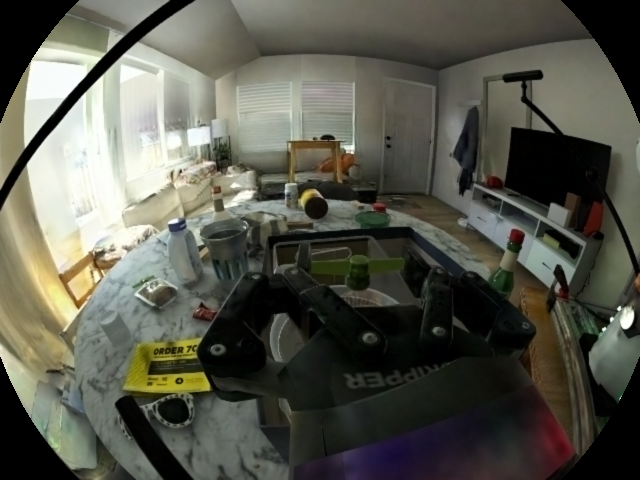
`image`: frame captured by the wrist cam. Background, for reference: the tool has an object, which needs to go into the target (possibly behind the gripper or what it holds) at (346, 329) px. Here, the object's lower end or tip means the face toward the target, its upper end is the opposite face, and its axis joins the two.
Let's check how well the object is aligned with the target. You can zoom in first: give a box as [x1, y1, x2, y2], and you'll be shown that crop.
[170, 170, 480, 480]
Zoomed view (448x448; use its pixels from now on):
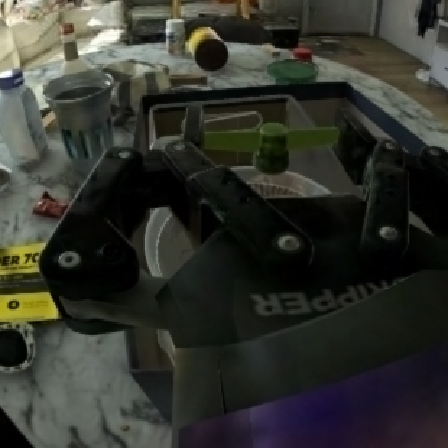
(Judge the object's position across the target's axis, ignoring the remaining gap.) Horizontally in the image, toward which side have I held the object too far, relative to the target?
The right.
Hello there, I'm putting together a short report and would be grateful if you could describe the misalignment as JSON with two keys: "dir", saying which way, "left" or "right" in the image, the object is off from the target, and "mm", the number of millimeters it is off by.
{"dir": "right", "mm": 4.9}
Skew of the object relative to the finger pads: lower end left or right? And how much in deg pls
3° right
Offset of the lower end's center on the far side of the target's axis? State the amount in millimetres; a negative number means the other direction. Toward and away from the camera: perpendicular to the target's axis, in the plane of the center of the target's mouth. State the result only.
11.6
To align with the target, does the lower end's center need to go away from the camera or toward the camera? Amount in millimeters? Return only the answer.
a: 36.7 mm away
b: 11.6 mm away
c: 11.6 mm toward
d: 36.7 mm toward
c
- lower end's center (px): (270, 166)
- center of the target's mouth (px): (254, 230)
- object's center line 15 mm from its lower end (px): (273, 141)
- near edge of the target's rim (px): (242, 321)
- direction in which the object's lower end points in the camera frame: [0.01, 0.90, 0.44]
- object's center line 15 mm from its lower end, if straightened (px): (273, 141)
